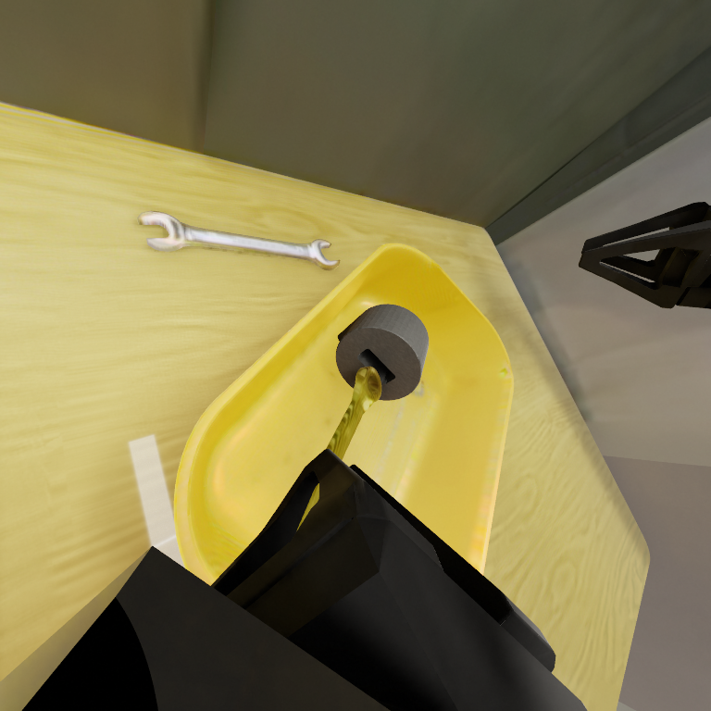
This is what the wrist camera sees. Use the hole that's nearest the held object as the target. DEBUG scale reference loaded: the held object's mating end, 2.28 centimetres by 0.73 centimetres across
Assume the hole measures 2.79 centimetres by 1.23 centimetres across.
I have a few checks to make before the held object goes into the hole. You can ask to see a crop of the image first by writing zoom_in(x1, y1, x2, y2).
zoom_in(270, 330, 440, 500)
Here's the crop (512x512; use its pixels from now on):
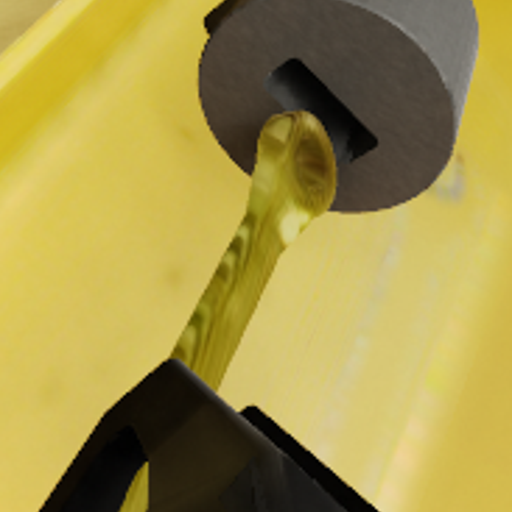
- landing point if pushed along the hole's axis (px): [315, 130]
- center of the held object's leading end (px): [313, 133]

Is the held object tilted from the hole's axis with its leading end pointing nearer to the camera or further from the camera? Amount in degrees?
1 degree nearer
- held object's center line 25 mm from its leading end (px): [276, 207]

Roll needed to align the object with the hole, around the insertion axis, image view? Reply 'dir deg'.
ccw 20

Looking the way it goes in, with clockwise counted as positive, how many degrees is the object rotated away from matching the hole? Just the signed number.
+20
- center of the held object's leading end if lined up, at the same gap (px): [318, 115]
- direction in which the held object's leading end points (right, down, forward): [0.35, -0.54, 0.77]
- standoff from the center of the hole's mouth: 1.2 mm
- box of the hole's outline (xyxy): [258, 54, 382, 166]
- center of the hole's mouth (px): [319, 112]

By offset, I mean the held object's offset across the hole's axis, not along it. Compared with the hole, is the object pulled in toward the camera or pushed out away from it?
Pushed out

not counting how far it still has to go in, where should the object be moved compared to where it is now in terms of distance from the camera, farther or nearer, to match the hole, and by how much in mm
nearer, 5.1 mm
